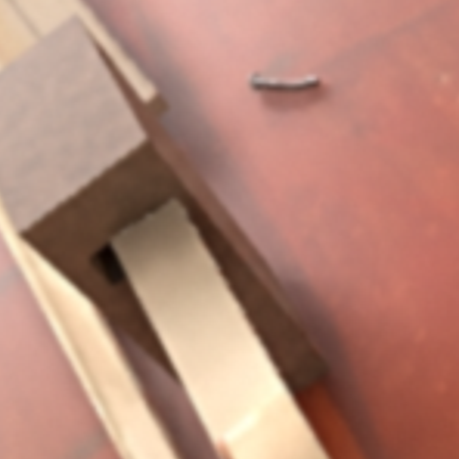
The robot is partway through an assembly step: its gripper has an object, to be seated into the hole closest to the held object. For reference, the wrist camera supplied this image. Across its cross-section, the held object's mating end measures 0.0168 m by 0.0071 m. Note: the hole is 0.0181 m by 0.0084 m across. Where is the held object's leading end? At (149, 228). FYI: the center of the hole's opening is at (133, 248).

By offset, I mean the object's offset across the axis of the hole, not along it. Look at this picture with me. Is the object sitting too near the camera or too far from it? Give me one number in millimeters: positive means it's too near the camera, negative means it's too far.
+3 mm

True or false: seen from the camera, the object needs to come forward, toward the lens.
False

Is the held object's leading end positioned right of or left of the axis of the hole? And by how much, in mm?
5 mm right

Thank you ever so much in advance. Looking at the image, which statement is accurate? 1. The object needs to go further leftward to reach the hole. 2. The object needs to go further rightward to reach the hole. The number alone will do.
1

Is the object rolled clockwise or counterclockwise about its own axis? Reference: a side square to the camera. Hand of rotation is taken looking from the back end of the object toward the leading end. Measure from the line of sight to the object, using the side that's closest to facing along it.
Counterclockwise

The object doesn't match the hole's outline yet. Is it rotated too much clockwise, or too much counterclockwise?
It's rotated too much clockwise.

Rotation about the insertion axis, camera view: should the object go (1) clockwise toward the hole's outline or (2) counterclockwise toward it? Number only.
2
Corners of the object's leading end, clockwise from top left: (106, 236), (175, 196), (191, 221), (124, 259)
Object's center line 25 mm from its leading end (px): (194, 310)
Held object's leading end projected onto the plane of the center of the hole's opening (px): (148, 226)
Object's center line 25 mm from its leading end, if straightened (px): (193, 309)
